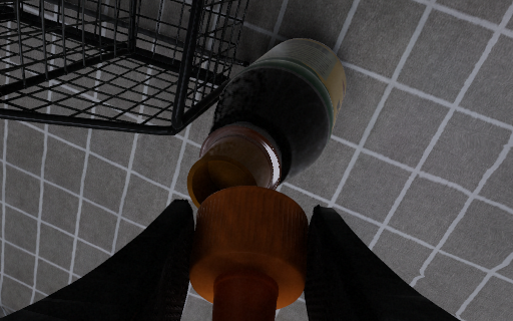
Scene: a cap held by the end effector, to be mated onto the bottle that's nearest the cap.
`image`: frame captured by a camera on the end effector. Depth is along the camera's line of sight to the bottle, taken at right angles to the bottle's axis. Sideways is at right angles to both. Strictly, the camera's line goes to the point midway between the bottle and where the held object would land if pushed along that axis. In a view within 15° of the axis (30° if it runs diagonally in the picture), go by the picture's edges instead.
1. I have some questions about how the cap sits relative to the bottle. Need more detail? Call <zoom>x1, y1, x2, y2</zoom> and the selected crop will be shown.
<zoom>130, 71, 380, 321</zoom>
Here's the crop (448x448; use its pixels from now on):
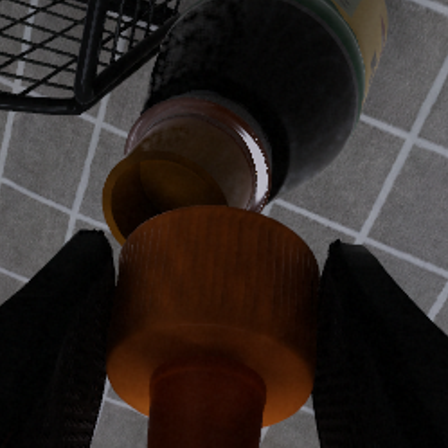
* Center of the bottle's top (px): (164, 213)
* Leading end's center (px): (218, 272)
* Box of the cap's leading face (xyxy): [119, 203, 319, 330]
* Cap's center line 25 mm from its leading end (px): (204, 418)
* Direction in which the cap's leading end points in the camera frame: [0.07, -0.68, 0.73]
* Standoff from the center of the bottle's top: 16.7 mm
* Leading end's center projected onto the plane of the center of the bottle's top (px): (245, 222)
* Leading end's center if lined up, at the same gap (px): (129, 260)
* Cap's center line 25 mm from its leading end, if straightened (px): (164, 375)
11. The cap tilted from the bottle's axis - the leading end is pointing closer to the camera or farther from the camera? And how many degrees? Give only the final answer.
Closer, 11°
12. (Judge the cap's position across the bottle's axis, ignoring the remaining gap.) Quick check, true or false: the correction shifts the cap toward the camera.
False
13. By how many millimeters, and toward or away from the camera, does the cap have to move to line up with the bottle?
7.6 mm away from the camera.
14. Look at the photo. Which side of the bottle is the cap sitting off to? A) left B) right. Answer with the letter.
B
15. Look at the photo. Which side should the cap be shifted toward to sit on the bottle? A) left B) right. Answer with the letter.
A
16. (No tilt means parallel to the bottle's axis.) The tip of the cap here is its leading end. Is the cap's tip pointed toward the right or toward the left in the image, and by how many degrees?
Toward the left, 18°
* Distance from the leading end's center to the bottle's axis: 15.2 mm
